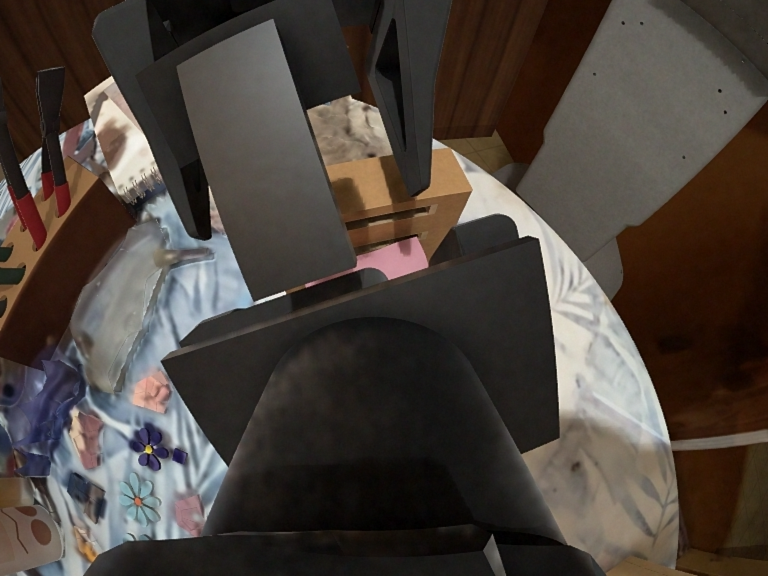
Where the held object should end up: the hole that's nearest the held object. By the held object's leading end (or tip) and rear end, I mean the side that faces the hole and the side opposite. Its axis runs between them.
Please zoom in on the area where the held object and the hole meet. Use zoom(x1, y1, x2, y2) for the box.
zoom(190, 140, 440, 390)
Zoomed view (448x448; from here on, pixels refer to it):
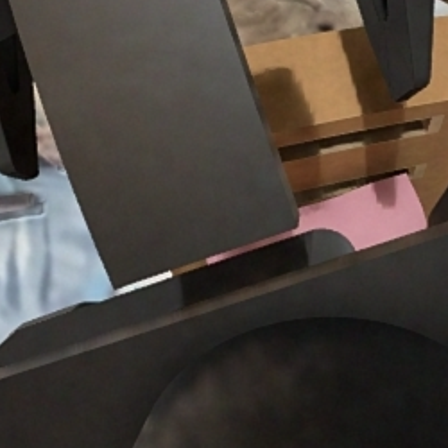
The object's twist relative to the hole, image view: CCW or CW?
CCW
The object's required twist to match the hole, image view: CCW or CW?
CW
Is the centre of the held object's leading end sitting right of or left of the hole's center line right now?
Left
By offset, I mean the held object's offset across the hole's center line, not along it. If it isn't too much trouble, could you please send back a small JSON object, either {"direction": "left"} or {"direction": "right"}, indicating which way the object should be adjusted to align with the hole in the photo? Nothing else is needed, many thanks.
{"direction": "right"}
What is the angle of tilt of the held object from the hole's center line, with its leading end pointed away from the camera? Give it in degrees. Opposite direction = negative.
-0.2
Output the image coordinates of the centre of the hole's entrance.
(305, 196)
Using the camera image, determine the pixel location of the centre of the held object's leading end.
(303, 207)
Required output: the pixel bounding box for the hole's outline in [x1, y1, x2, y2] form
[189, 166, 416, 228]
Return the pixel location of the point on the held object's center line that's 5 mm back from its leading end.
(307, 221)
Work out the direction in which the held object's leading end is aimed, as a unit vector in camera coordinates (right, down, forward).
[-0.27, -0.90, 0.34]
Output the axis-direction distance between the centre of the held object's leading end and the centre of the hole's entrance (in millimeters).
4.7 mm
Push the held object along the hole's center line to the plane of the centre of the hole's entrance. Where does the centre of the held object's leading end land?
(299, 195)
